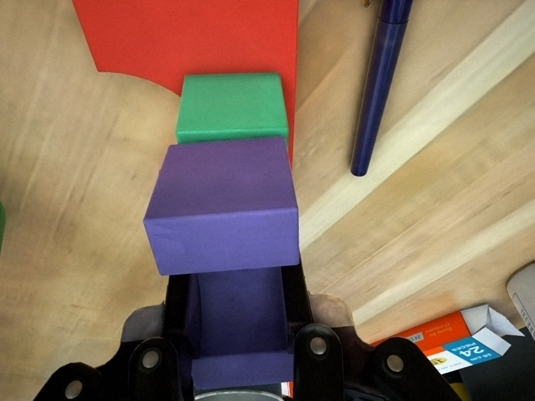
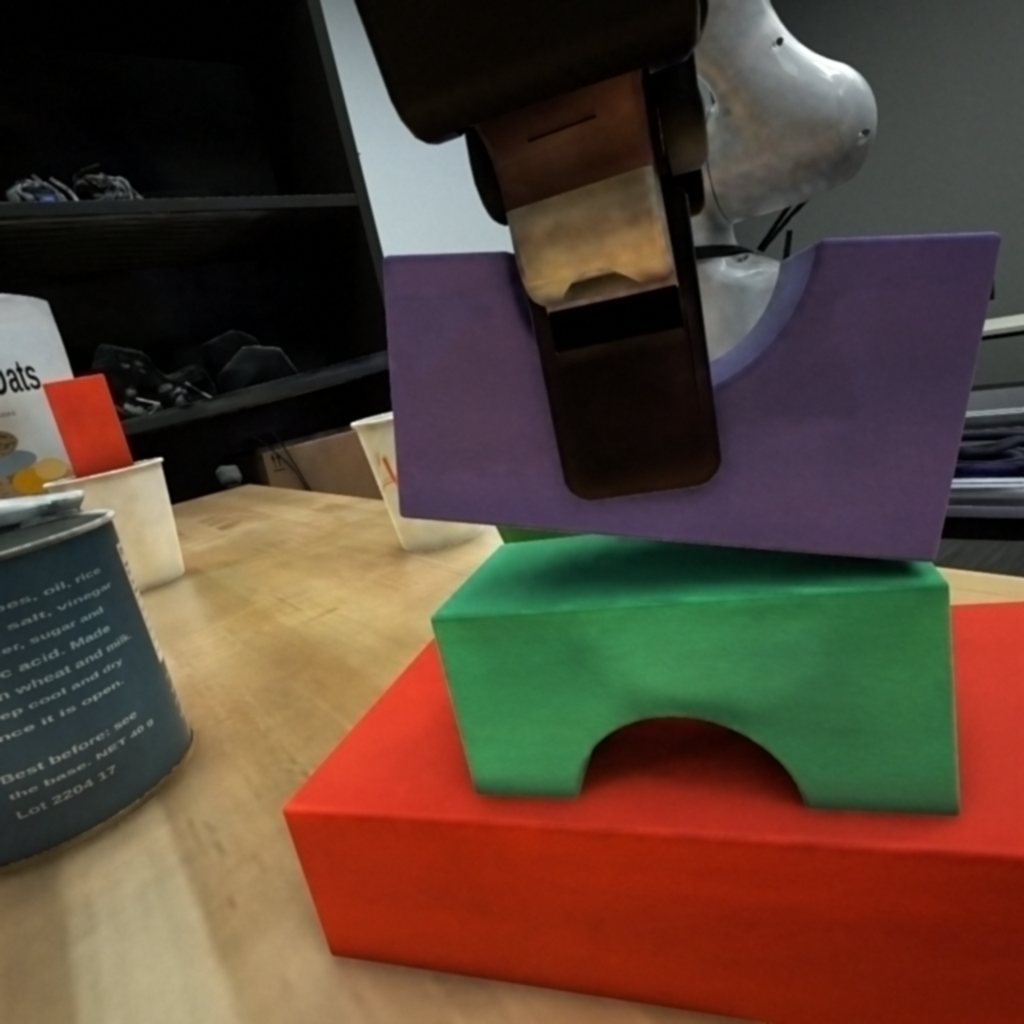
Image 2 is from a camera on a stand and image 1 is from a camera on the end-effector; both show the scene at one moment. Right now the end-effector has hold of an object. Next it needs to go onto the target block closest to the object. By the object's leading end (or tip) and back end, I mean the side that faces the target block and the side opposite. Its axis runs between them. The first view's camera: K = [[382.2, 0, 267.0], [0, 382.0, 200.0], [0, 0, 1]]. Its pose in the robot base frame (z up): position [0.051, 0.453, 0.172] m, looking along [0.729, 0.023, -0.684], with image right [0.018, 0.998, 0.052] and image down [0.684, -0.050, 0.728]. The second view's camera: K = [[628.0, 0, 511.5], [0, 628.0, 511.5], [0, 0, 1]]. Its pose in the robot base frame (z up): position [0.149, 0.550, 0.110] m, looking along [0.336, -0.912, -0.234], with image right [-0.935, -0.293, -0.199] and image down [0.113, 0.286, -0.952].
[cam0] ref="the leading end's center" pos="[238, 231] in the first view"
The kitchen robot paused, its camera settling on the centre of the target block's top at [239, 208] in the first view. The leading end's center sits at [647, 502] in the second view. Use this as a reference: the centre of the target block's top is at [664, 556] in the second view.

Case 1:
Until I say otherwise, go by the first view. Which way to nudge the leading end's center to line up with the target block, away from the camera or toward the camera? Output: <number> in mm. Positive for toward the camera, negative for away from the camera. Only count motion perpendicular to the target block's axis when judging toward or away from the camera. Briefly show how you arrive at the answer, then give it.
The first view: leading end at [238, 231], target block at [239, 208]
The second view: leading end at [647, 502], target block at [664, 556]
Let g be the gap along the axis, d the offset away from the first view's camera, and s the offset to the right in the first view
s ≈ -0.4 mm
In the first view it looks 8.3 mm out along the axis: 0.74 g + 0.67 d = 8.3
In the second view it looks -1.5 mm across the axis (right is positive): -0.98 d - 0.19 s = -1.5
Solving: g = 9.8 mm, d = 1.6 mm
Answer: 1.6
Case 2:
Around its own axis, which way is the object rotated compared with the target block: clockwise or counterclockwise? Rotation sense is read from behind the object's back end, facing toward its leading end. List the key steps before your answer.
Across its leading end, its midline runs from [189, 235] to [288, 226]
Matched to the target block, that would run from [189, 234] to [288, 227]
So it's rolled about 2° counterclockwise
Answer: Counterclockwise
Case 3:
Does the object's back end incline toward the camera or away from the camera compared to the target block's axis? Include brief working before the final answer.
If it were straight, the object would be seen about 51° from end-on
It's seen about 39° from end-on
Its back end leans 51 - 39 = 12° toward the camera, so its leading end points away from the camera
Answer: Toward
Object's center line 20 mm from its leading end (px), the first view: [238, 269]
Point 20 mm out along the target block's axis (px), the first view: [240, 250]
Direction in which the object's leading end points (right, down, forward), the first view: [-0.06, -0.57, 0.82]
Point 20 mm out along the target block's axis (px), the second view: [647, 443]
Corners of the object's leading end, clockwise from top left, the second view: [396, 519], [472, 465], [865, 488], [938, 565]
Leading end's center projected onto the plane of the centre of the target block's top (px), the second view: [655, 556]
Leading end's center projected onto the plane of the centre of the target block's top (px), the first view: [238, 211]
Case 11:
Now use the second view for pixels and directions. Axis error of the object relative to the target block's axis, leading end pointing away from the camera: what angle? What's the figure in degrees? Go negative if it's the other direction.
2
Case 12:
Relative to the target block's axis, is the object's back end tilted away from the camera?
No
